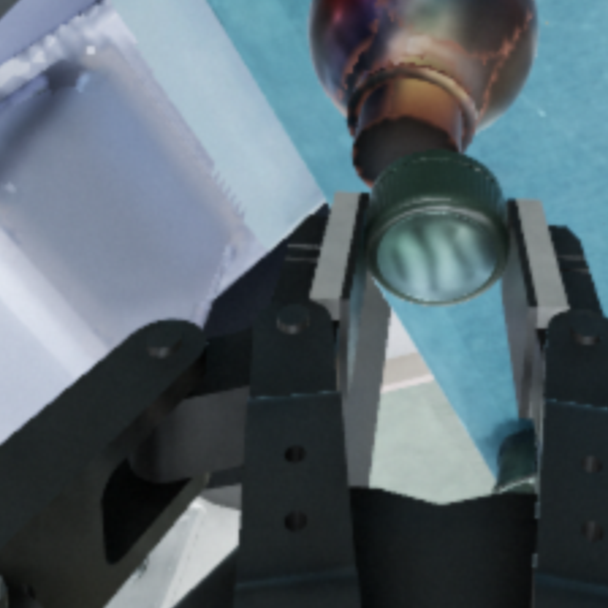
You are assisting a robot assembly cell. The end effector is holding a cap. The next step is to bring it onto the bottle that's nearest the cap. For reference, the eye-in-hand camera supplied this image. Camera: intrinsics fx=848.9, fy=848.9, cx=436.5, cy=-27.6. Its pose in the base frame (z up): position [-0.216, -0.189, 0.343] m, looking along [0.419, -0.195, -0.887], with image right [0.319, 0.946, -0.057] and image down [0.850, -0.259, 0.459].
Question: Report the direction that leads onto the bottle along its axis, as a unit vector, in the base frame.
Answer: [0.00, 0.00, -1.00]

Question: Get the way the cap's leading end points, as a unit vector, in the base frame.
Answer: [0.00, -0.06, -1.00]

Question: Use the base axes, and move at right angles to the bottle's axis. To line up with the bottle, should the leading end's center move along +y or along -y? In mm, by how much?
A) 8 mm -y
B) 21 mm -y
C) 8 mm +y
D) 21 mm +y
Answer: A

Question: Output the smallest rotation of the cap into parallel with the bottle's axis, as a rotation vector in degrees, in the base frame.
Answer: [3, 0, 0]

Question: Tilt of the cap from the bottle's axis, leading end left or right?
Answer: Left

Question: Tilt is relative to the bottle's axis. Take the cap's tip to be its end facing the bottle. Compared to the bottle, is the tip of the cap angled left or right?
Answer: Left.

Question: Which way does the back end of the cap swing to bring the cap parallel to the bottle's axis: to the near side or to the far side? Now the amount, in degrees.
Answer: 1° to the far side

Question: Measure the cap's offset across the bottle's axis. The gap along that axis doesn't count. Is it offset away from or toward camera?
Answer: Toward

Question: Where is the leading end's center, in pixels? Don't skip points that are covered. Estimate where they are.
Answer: (436,202)

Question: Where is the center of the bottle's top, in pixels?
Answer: (405,158)

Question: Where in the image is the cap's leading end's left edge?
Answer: (369,197)

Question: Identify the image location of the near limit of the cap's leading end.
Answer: (443,148)

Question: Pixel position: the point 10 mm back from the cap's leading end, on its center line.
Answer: (436,236)

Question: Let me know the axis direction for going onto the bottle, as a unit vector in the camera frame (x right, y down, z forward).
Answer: [0.06, -0.46, 0.89]

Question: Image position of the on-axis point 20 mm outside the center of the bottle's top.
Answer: (397,221)

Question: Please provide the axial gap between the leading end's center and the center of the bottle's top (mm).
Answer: 16

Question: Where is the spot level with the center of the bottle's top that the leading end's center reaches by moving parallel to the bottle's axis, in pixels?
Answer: (440,152)

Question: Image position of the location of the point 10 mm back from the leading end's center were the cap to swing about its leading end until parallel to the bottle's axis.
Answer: (433,237)
